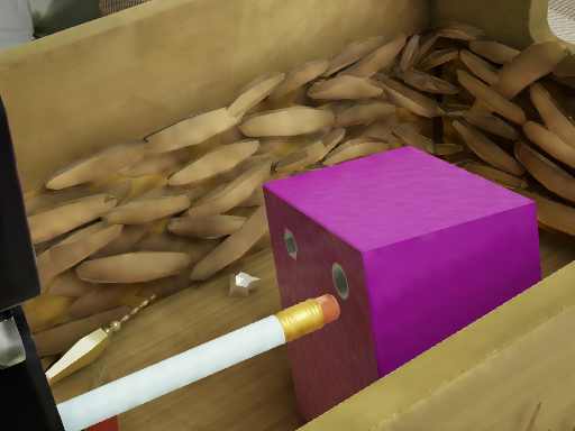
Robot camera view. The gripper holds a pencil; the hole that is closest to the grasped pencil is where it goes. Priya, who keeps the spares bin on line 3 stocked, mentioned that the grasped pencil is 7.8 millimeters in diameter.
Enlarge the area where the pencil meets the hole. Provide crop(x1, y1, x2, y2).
crop(180, 200, 410, 430)
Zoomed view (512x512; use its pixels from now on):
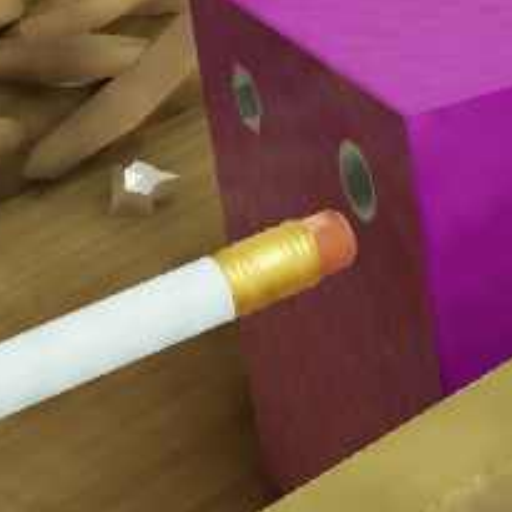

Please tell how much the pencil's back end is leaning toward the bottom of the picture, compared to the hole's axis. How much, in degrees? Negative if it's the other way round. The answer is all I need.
5.6

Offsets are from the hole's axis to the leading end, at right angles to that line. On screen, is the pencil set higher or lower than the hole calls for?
lower

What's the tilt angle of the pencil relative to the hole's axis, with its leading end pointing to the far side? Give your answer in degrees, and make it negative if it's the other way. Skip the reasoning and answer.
0.7

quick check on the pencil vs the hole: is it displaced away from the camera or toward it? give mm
toward the camera, 8.4 mm

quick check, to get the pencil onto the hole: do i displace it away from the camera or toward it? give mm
away from the camera, 8.4 mm
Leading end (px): (345, 234)
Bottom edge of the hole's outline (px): (367, 216)
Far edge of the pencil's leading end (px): (335, 237)
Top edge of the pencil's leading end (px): (334, 207)
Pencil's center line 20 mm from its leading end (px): (186, 301)
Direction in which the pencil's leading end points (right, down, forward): [0.88, -0.34, 0.33]
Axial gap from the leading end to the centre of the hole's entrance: 6.2 mm
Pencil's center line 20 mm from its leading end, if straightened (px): (179, 284)
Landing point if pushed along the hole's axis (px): (394, 219)
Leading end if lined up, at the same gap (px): (308, 195)
